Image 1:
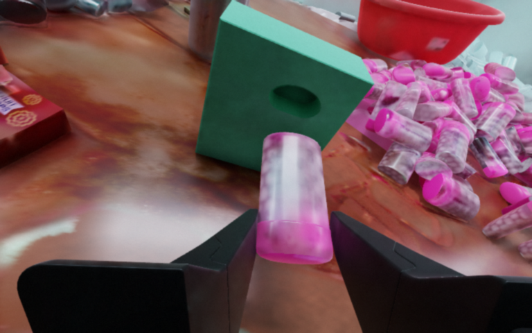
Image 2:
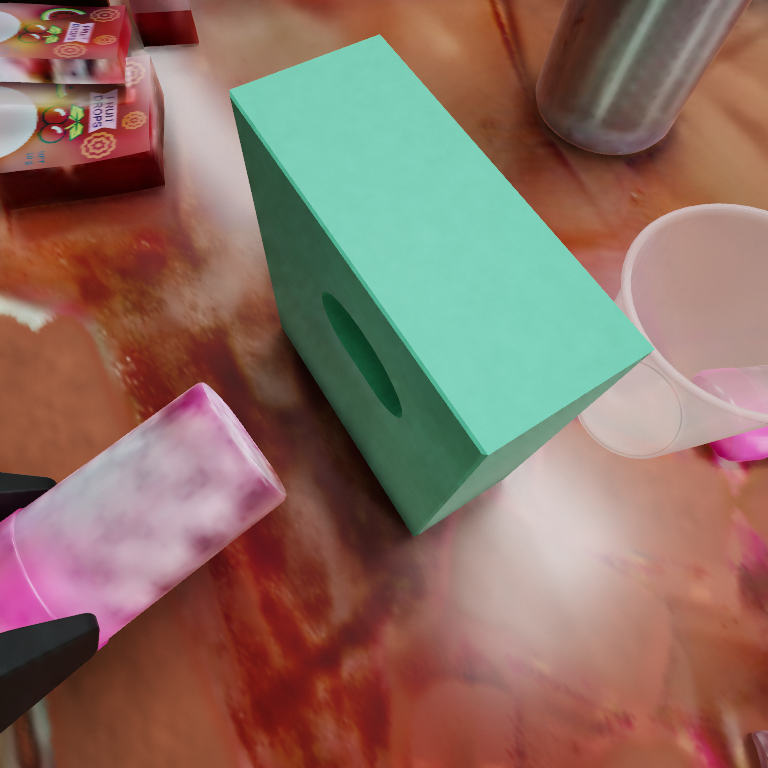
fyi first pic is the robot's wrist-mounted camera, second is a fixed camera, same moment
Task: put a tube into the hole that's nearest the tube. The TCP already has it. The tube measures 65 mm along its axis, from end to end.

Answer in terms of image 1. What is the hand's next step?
Tilt the tube's rear end 11.8 degrees nearer to the camera, pivoting on its leading end. Move the tube 2.1 mm to the right and 7.7 mm nearer to the camera. Then slide it straight in.
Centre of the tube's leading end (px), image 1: (293, 143)
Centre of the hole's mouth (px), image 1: (295, 101)
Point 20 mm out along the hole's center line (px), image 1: (296, 119)
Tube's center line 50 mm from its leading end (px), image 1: (295, 228)
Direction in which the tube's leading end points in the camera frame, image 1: [0.04, -0.86, 0.51]
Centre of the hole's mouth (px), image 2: (360, 351)
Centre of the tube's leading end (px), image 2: (243, 436)
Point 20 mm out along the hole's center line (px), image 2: (284, 392)
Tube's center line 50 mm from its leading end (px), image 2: (60, 574)
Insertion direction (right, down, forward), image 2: [0.84, -0.47, 0.25]
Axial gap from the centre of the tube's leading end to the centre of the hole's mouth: 32.7 mm
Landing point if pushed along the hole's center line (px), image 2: (362, 370)
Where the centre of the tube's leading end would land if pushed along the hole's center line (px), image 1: (292, 111)
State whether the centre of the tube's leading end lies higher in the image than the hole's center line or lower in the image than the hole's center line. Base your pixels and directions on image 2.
Lower
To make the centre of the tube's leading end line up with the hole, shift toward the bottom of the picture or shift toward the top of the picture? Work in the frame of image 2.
Up
